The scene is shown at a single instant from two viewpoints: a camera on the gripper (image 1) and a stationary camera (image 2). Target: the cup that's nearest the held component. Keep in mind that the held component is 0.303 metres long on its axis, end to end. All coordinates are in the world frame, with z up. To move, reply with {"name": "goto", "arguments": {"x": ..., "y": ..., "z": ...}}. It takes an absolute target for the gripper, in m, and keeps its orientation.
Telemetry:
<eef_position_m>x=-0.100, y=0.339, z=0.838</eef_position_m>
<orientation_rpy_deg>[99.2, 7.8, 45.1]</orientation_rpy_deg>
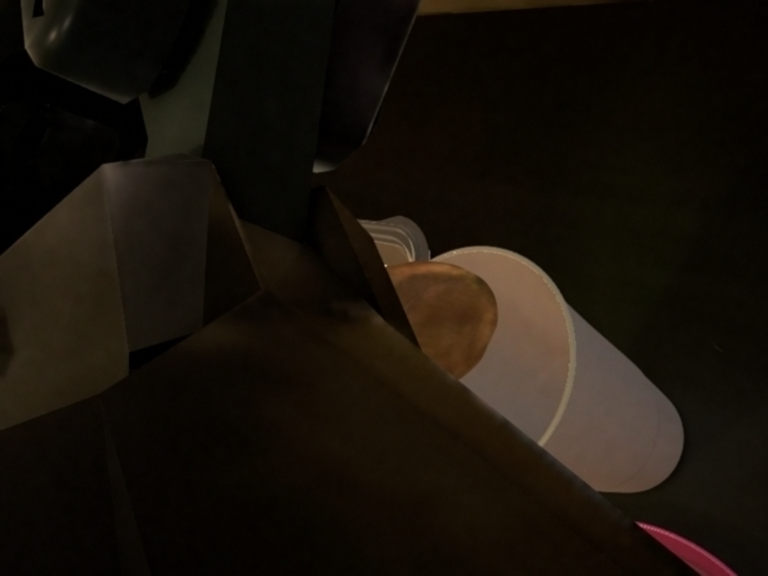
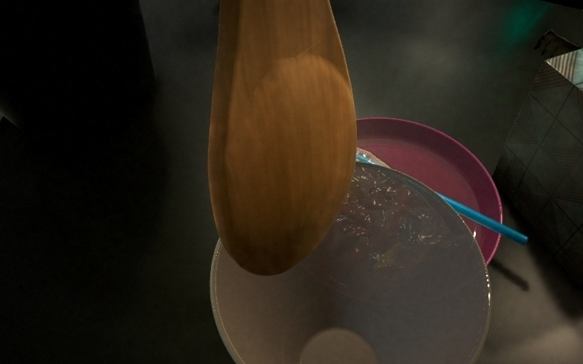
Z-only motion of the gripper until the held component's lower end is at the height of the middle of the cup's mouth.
{"name": "goto", "arguments": {"x": -0.100, "y": 0.339, "z": 0.830}}
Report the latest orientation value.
[99.2, 7.8, 45.1]
